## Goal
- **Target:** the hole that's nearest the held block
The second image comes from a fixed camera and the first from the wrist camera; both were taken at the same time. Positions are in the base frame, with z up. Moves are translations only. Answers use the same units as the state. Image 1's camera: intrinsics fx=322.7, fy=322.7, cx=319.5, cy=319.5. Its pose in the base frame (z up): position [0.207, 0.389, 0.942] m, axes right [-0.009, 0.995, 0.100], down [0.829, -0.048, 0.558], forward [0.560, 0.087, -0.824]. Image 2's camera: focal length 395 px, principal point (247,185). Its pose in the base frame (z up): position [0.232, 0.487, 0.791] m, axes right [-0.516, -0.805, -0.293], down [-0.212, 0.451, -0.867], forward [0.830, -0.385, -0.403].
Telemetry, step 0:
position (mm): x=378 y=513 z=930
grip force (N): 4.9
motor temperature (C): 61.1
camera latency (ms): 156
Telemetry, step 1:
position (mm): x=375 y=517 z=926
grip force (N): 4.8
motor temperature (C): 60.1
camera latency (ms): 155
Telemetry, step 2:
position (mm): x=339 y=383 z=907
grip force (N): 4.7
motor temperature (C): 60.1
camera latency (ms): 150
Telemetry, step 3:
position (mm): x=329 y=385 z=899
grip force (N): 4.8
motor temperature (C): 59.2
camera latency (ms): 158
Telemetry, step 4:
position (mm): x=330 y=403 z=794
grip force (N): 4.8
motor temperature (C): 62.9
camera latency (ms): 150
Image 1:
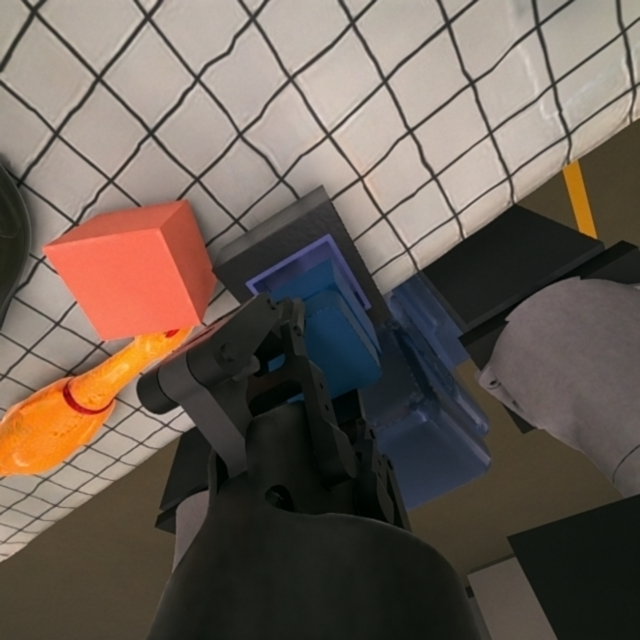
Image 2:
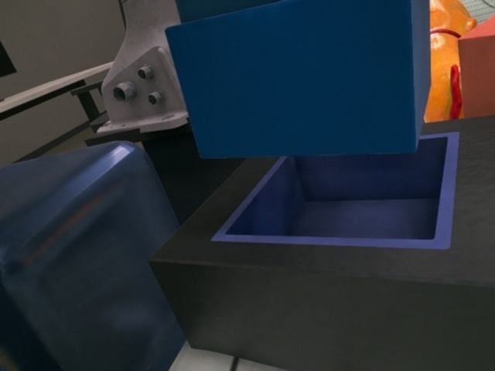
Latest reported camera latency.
150 ms
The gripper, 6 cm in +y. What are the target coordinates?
x=330 y=463 z=794
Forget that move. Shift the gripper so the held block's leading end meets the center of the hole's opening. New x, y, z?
x=329 y=402 z=769
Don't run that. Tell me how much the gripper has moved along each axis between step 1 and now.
x=-45 y=-114 z=-132
